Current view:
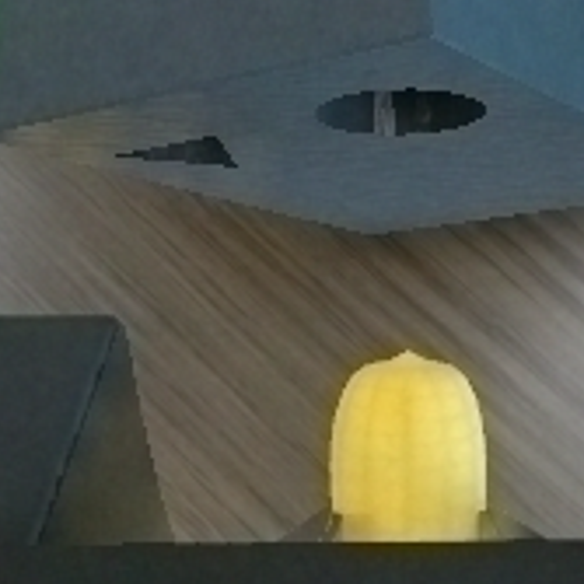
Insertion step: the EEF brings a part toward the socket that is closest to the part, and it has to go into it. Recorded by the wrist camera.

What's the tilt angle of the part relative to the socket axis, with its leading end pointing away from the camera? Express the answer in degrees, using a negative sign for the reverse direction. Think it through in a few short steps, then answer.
If it were straight, the part would be seen about 85° from end-on
It's seen about 97° from end-on
Its back end leans 97 - 85 = 12° away from the camera, so its leading end points toward the camera
=> -12

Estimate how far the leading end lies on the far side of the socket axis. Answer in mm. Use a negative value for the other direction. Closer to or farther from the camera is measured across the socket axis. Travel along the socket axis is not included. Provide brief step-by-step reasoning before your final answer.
Leading end at (407, 350), socket at (400, 113)
Gap along the axis ≈ 29.5 mm
Pushed straight in, it lands at (401, 107)
Its miss has a component of 5.8 px toward the camera
Scale that way ≈ 2.04 px/mm
Offset = 5.8 / 2.04 = 2.8 mm
=> -2.8

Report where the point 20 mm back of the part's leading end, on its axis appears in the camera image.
(408, 533)

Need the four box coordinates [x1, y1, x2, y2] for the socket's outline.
[314, 89, 485, 135]

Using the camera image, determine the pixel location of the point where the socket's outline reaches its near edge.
(399, 89)

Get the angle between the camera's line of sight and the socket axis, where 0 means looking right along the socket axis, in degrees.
75°

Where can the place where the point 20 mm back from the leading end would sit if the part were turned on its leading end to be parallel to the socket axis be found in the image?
(411, 539)
